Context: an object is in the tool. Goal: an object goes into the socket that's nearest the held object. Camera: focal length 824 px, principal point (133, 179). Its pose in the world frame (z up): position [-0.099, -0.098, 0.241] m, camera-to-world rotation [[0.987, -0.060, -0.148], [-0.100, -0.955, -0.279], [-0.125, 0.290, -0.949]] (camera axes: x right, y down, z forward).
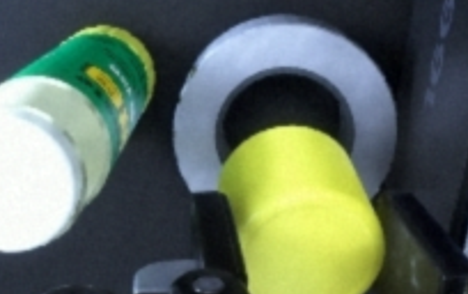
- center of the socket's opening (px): (284, 135)
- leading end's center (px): (285, 187)
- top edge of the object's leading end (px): (291, 125)
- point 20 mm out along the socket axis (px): (287, 155)
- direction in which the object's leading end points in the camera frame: [0.01, -0.48, 0.88]
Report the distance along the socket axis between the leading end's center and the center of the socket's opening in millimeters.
Can't tell exactly from nearly end-on: roughly 33 to 57 mm. A side view would settle it.
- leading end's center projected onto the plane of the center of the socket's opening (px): (278, 145)
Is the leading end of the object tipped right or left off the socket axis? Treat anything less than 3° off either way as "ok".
left
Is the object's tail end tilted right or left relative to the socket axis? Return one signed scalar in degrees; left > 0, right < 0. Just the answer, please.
-7
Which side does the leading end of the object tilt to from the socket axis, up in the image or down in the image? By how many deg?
up, 12°
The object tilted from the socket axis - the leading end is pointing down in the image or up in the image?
up
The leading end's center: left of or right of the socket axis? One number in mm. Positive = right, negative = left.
-1.3
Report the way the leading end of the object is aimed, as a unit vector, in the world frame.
[-0.09, 0.21, -0.97]
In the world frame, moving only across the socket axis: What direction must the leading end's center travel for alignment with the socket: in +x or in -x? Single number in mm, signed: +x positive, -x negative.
1.6
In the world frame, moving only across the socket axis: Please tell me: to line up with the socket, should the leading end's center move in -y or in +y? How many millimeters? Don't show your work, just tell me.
+y, 2.6 mm
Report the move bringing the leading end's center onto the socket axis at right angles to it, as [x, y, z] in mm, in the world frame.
[1.6, 2.6, 0.0]
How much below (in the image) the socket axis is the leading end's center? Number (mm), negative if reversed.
2.7
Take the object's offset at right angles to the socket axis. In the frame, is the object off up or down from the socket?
down
